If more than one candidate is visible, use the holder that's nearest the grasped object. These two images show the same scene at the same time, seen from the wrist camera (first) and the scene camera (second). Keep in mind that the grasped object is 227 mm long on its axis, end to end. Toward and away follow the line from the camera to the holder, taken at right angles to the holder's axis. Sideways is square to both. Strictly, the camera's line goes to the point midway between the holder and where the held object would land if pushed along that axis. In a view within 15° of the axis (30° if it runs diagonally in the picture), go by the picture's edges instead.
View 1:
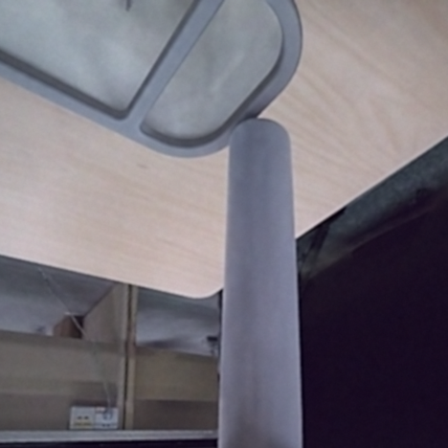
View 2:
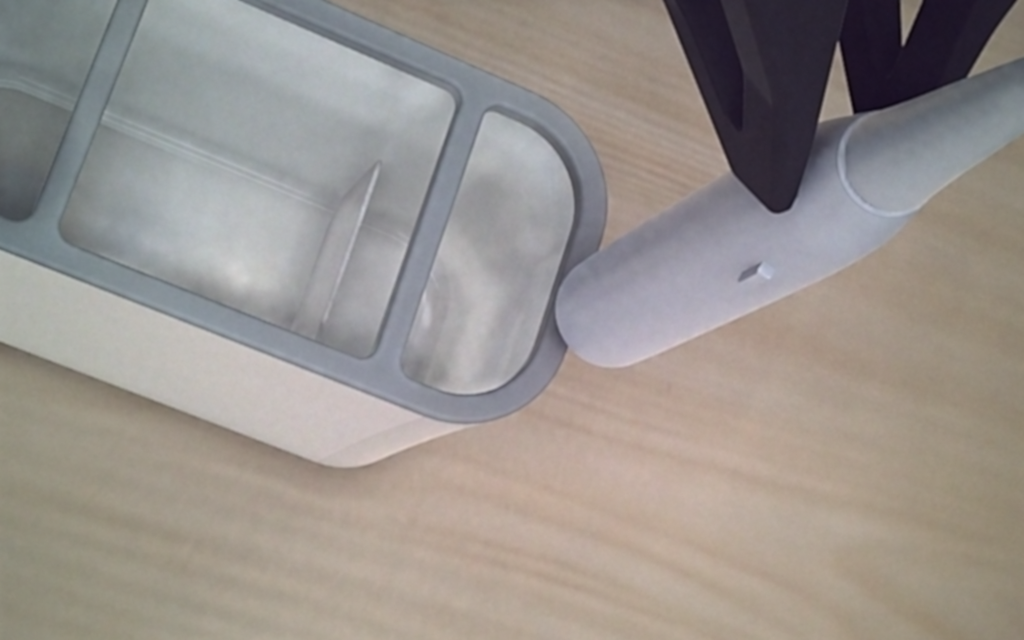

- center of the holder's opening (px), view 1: (214, 90)
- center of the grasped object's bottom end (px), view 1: (260, 141)
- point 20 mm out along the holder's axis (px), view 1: (216, 132)
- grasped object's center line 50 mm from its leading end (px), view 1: (260, 249)
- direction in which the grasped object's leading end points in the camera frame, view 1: [0.00, -0.92, 0.38]
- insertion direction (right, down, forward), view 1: [-0.09, -0.92, 0.38]
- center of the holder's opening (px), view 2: (503, 257)
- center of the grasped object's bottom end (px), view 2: (607, 312)
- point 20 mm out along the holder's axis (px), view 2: (534, 237)
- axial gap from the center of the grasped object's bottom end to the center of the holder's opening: 5.4 mm
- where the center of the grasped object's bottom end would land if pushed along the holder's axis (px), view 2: (598, 317)
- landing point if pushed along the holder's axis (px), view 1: (259, 131)

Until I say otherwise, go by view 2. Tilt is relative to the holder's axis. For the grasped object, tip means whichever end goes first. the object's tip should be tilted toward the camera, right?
yes

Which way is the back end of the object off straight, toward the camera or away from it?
Toward the camera, by 5°.

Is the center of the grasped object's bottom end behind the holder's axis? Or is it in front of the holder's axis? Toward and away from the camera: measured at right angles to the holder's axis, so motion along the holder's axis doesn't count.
behind
